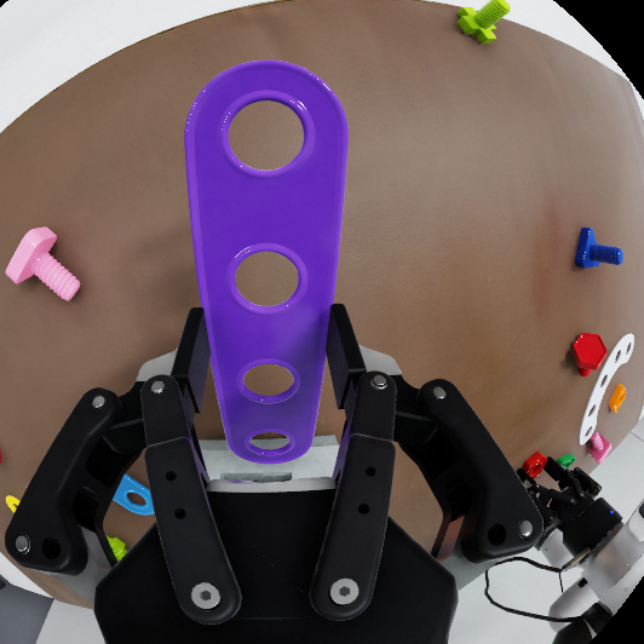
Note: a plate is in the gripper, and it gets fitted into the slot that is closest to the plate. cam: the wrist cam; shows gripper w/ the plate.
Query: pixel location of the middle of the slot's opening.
(255, 477)
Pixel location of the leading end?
(270, 462)
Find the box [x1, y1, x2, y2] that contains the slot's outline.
[219, 471, 292, 482]
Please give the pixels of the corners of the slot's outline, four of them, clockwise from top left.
(219, 472), (291, 471), (292, 481), (219, 482)
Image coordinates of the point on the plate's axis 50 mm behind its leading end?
(269, 417)
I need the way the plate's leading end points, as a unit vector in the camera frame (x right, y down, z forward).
[-0.02, 0.80, 0.60]
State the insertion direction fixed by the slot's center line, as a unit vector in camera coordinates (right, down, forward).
[0.00, 0.75, 0.66]
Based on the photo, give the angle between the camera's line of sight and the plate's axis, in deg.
29.4 degrees
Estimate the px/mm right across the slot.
1.5
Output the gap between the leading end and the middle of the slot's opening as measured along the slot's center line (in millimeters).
11.3 mm
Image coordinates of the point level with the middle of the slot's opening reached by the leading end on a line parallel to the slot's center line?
(270, 468)
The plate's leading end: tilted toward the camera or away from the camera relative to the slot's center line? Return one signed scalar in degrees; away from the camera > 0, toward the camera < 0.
-4.3
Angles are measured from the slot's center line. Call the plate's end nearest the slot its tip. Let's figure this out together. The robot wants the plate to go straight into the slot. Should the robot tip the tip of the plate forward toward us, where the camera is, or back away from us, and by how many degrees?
Back away from us, 4.3 degrees.
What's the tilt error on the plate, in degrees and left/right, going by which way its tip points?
1.8° left
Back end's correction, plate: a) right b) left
b
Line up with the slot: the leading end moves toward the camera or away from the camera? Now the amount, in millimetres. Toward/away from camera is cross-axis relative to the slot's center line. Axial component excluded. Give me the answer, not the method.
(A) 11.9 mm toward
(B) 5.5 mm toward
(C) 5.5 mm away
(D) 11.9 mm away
B
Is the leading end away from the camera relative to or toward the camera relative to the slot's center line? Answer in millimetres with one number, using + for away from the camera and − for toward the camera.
+5.5
